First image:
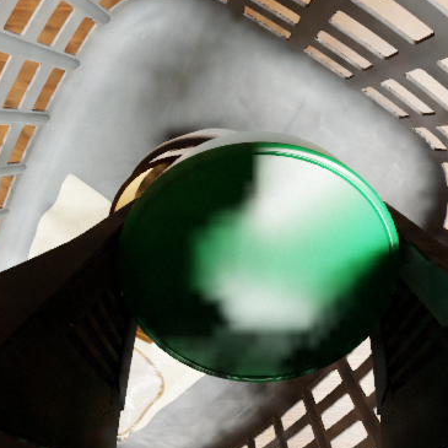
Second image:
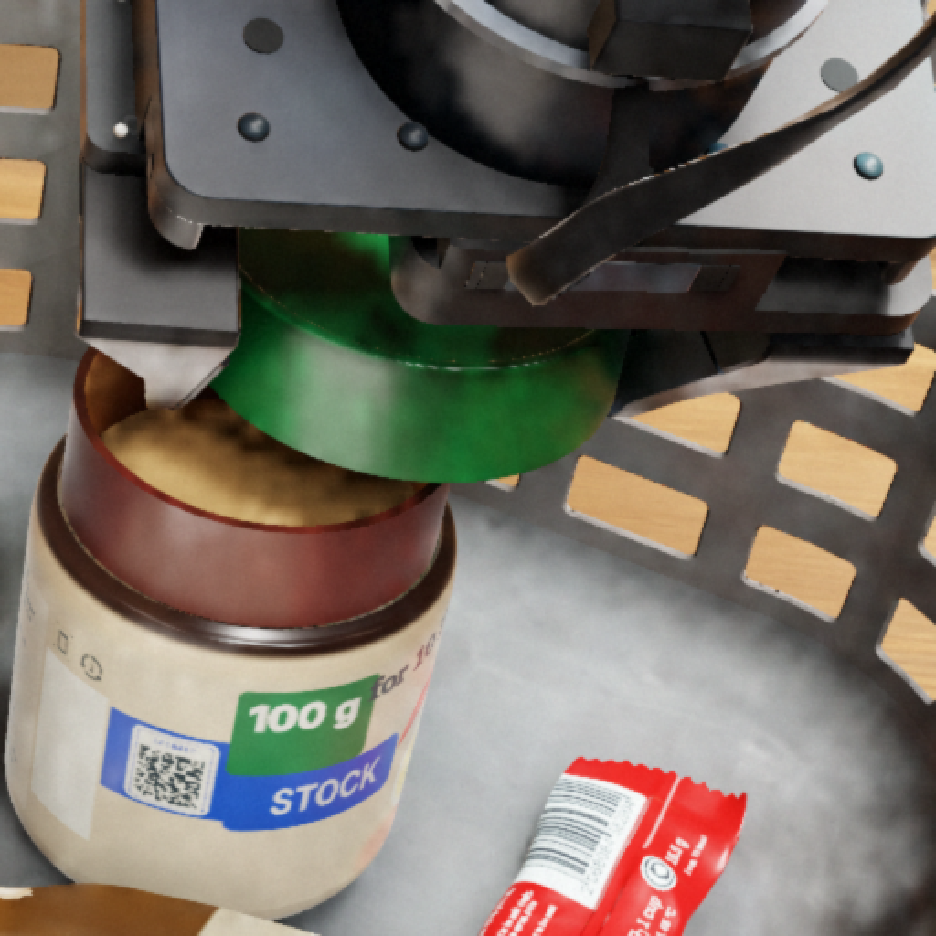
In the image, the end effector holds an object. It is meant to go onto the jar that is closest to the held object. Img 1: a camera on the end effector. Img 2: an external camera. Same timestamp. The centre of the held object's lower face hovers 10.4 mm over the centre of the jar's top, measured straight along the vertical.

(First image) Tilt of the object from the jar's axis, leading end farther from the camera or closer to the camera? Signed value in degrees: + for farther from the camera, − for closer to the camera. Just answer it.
-1

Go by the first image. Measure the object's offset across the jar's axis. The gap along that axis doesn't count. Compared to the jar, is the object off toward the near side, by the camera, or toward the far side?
Toward the near side, 7.5 mm.

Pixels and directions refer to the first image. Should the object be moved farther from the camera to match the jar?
Yes

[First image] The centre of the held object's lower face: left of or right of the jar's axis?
right

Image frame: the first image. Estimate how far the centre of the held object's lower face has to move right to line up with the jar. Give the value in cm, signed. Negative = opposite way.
-1.87
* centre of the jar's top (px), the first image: (194, 246)
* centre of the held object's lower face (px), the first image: (258, 250)
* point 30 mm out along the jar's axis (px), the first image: (174, 295)
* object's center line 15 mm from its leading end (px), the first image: (259, 276)
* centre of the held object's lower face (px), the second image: (401, 341)
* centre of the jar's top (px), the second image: (268, 408)
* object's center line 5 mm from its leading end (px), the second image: (406, 315)
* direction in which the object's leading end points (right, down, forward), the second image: [-0.18, 0.76, 0.62]
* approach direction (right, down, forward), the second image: [-0.18, 0.78, 0.60]
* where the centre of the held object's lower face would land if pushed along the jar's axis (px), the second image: (389, 395)
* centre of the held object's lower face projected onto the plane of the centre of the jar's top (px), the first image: (257, 236)

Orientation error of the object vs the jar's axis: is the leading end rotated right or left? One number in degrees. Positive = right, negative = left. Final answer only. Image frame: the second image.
0
